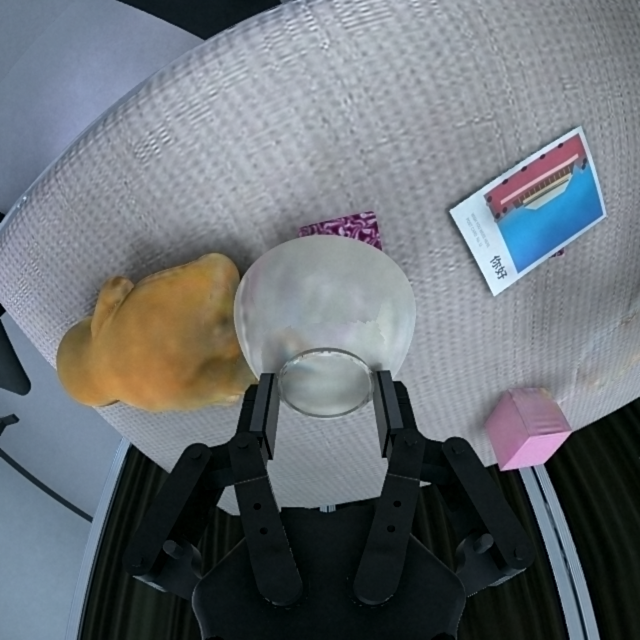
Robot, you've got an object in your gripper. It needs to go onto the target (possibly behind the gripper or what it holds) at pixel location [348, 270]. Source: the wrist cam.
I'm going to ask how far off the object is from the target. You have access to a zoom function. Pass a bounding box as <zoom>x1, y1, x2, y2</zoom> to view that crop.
<zoom>140, 150, 450, 460</zoom>
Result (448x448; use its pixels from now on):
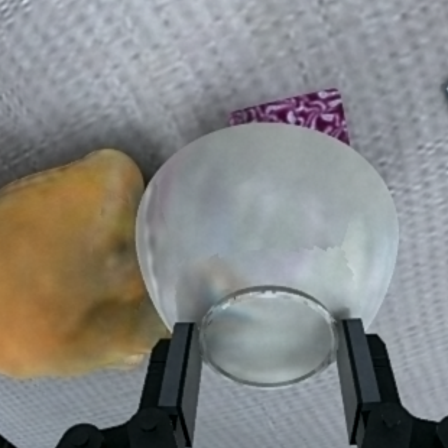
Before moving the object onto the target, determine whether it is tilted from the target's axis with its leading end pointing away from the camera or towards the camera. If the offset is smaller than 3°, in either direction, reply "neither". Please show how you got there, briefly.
If it were straight, the object would be seen about 36° from end-on
It's seen about 34° from end-on
Its back end leans 36 - 34 = 2° towards the camera, so its leading end points away from the camera
Answer: neither
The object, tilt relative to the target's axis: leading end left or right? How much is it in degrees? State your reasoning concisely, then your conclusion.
Leading end at (267,246)
50 mm back along its center line: (268,325)
If it were straight, that would be at (268,328)
The difference has a component of 0.5 px right
At about 2.8 px/mm, that's 0.5 / 2.8 = 0.2 mm
Its back end leans asin(0.2 / 50) = 0° that way
Answer: 0°
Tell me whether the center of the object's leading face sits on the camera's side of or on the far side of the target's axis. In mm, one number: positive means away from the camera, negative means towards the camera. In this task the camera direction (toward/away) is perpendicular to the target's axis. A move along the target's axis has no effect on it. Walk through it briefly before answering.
Leading end at (267,246), target at (301,173)
Gap along the axis ≈ 62.6 mm
Pushed straight on, it lands at (266,180)
Its miss has a component of 3.7 px away from the camera
Scale that way ≈ 1.62 px/mm
Offset = 3.7 / 1.62 = 2.3 mm
Answer: 2.3
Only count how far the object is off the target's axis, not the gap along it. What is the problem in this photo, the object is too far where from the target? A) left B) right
A
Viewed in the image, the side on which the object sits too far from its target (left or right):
Left
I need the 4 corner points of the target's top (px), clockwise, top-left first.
(226,112), (339,86), (364,228), (268,248)
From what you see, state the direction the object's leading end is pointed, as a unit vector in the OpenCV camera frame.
[0.00, -0.56, 0.83]
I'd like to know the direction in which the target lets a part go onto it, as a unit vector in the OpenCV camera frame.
[0.01, -0.58, 0.81]
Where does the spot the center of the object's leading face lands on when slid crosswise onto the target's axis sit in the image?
(310,239)
